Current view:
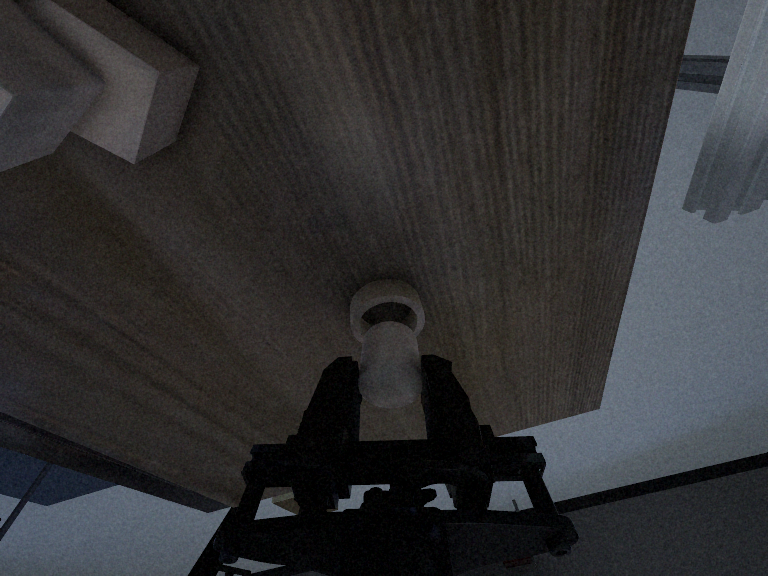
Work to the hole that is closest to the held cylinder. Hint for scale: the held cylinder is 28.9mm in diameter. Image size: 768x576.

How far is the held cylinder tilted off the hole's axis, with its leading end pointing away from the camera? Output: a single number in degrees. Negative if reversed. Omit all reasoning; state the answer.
+13

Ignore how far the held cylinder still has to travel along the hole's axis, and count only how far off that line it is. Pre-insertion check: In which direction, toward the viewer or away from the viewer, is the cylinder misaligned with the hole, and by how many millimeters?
Away from the viewer, 5 mm

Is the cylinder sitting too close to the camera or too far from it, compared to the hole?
Too far

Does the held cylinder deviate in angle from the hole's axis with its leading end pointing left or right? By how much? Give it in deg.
right, 5 degrees

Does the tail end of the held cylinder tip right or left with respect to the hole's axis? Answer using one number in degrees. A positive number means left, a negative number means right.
+5

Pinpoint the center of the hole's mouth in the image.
(388, 324)

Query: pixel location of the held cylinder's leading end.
(389, 343)

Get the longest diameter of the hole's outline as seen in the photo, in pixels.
58 px

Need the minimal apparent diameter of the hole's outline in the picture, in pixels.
41 px

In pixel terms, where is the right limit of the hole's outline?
(417, 319)

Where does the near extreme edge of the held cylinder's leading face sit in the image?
(386, 321)

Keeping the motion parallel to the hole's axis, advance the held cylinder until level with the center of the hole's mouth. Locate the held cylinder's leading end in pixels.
(387, 330)

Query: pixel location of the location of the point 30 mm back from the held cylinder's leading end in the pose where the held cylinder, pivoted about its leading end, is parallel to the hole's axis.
(398, 394)
